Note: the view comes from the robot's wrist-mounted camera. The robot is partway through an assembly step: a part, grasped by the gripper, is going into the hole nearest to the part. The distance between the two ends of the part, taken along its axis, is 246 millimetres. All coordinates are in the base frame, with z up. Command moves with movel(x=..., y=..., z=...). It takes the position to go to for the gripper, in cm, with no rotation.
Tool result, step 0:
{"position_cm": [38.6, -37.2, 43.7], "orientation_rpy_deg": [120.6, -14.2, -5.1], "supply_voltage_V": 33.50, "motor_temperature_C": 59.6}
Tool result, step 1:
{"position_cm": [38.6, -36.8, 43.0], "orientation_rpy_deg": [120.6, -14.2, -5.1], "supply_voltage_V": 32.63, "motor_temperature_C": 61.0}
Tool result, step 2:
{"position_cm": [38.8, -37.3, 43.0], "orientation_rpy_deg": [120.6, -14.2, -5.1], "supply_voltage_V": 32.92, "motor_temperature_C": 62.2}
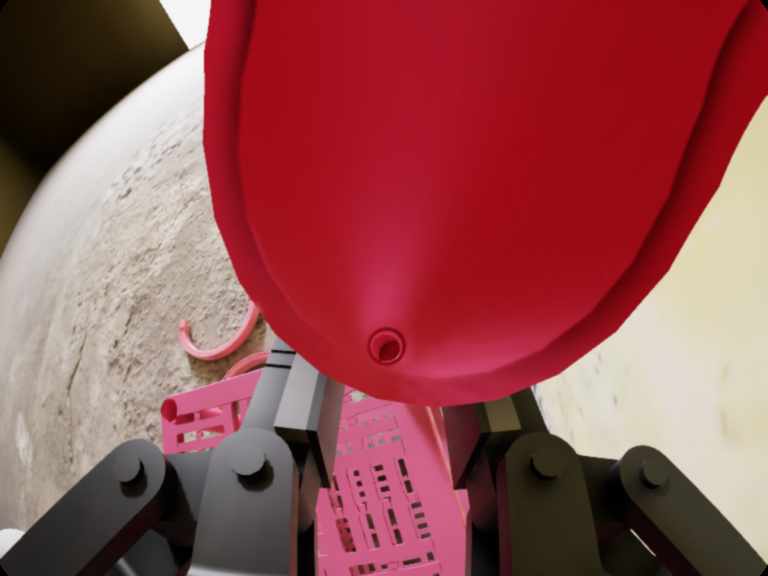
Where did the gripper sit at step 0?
[38.6, -37.2, 43.7]

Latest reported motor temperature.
62.2 C

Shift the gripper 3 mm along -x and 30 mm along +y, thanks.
movel(x=38.5, y=-34.3, z=43.0)
